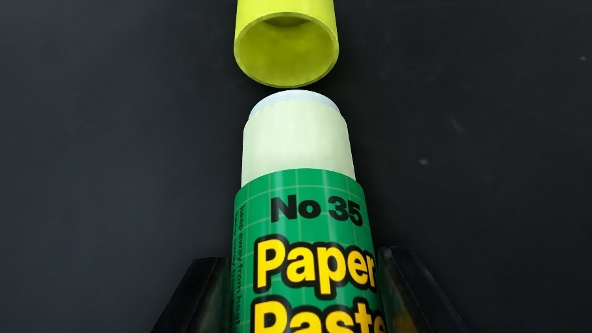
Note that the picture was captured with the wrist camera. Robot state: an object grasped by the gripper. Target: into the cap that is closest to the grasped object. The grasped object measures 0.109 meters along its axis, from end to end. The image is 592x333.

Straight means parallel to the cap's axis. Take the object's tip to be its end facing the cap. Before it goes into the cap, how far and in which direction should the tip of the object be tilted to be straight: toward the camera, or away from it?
5° toward the camera

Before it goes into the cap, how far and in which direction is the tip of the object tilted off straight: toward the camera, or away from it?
5° away from the camera

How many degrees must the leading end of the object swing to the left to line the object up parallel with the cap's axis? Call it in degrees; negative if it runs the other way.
-1

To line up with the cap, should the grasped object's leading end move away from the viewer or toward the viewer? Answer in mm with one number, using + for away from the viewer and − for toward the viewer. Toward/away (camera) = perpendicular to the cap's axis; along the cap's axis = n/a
-3

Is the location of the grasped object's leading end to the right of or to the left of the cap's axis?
Right

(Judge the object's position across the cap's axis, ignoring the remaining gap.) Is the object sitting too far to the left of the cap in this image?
No
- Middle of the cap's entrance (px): (286, 54)
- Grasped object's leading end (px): (294, 120)
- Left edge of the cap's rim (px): (238, 55)
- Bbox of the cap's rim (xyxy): [238, 16, 333, 85]
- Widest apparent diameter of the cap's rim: 95 px
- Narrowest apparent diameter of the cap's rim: 68 px
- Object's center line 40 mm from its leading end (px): (303, 269)
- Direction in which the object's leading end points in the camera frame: [-0.06, -0.82, 0.57]
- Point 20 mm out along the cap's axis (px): (288, 110)
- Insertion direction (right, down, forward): [-0.04, -0.87, 0.49]
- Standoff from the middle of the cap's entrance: 22 mm
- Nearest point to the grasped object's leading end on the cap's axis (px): (288, 115)
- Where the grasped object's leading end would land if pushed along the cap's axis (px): (292, 60)
